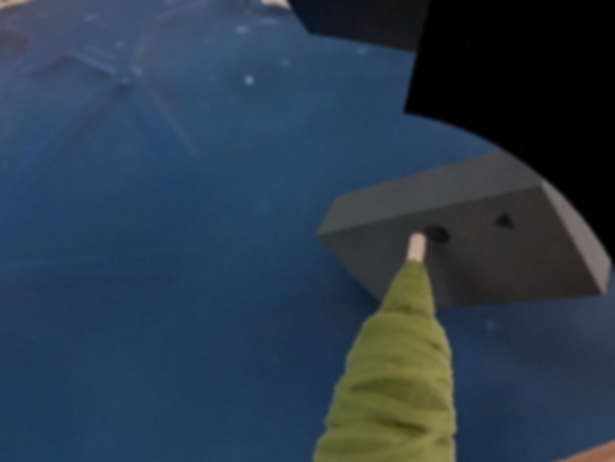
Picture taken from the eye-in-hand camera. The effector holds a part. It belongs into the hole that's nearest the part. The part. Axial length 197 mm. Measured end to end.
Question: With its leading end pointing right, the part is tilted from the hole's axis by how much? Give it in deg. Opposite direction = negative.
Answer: -13

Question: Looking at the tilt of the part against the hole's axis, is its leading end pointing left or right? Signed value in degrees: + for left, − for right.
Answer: 13

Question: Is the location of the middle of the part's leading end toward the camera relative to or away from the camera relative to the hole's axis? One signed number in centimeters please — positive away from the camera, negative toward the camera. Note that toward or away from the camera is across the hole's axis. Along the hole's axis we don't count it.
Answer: -0.2

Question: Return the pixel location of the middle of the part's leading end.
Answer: (418, 236)

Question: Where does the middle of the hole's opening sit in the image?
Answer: (437, 234)

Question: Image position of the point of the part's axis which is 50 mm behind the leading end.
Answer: (394, 399)

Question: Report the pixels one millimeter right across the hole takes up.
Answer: 3.3

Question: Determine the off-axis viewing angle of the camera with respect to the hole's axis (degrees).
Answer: 53 degrees

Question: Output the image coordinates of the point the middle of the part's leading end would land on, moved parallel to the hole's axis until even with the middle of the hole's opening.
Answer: (424, 223)

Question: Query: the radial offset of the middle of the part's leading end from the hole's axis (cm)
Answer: 0.5 cm
